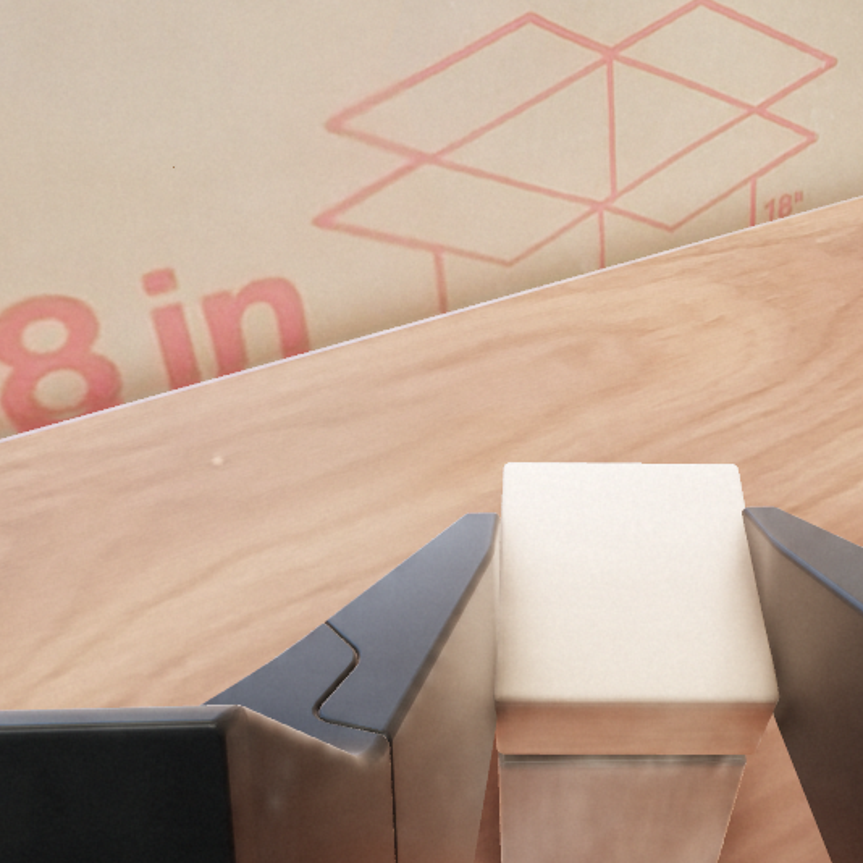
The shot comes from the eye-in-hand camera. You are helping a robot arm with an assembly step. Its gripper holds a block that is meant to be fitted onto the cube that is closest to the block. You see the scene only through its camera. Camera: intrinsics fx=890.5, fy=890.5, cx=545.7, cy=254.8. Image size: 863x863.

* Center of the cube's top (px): (614, 646)
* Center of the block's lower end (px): (619, 631)
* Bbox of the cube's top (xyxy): [496, 547, 750, 767]
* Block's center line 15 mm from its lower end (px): (627, 570)
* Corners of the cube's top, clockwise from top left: (503, 547), (708, 549), (750, 767), (496, 766)
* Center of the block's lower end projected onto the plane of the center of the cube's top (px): (617, 650)
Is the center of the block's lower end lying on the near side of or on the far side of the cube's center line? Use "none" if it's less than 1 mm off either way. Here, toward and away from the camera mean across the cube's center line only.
none
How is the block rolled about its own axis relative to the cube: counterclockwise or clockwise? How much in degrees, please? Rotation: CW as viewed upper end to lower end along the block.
Clockwise, 1°
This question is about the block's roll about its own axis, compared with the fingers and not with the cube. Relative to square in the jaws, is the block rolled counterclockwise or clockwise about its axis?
Clockwise
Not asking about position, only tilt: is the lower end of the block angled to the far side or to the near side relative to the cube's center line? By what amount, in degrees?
Far side, 8°
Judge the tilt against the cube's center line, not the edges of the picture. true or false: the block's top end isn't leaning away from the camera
true
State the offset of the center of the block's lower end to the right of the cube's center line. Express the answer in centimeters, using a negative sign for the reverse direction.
0.04
